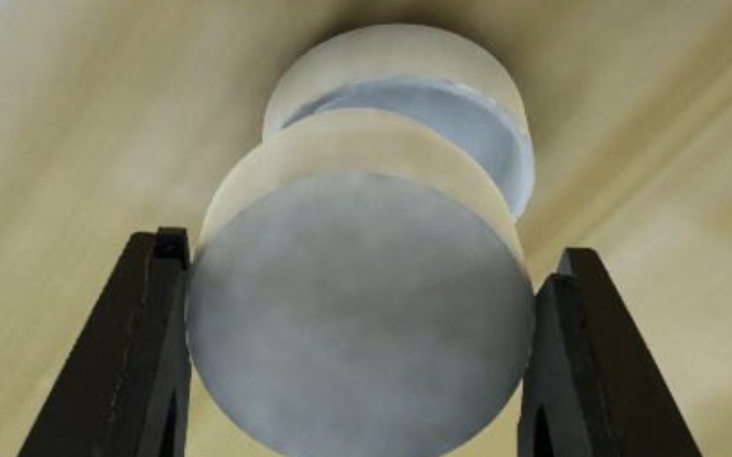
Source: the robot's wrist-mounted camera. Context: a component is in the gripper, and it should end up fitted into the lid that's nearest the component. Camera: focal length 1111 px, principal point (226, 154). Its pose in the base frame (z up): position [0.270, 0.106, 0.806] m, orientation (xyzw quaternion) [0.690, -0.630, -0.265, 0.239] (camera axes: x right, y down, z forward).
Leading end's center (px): (356, 225)
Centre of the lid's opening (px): (396, 184)
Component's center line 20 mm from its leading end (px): (356, 312)
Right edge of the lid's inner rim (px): (525, 177)
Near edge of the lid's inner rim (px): (392, 85)
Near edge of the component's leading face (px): (349, 107)
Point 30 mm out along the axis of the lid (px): (410, 382)
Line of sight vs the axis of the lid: 43 degrees
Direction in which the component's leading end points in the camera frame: [0.11, -0.37, 0.92]
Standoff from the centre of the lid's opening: 10.1 mm
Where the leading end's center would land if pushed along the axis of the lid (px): (354, 166)
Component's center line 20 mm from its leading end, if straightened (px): (361, 364)
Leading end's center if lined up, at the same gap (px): (400, 243)
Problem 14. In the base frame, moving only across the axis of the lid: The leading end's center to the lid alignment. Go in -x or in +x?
-x
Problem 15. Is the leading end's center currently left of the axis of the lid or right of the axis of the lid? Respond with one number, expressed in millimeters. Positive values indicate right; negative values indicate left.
-4.9
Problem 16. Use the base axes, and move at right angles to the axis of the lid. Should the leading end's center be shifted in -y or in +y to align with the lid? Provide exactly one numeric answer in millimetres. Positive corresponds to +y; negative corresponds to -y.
-5.4
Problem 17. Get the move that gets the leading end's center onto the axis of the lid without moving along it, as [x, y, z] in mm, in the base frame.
[-2.2, -5.4, 0.0]
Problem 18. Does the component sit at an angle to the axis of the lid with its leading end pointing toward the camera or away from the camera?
Away
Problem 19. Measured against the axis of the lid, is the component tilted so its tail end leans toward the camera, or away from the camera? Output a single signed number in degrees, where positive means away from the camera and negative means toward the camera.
-20
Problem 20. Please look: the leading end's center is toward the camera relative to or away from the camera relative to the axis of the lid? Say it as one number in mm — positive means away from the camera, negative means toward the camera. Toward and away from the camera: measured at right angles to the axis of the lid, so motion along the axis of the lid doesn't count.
-3.2
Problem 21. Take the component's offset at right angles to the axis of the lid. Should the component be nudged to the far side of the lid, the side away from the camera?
Yes
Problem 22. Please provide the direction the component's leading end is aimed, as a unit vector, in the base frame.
[-0.33, -0.07, -0.94]
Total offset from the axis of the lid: 5.9 mm
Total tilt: 20 degrees
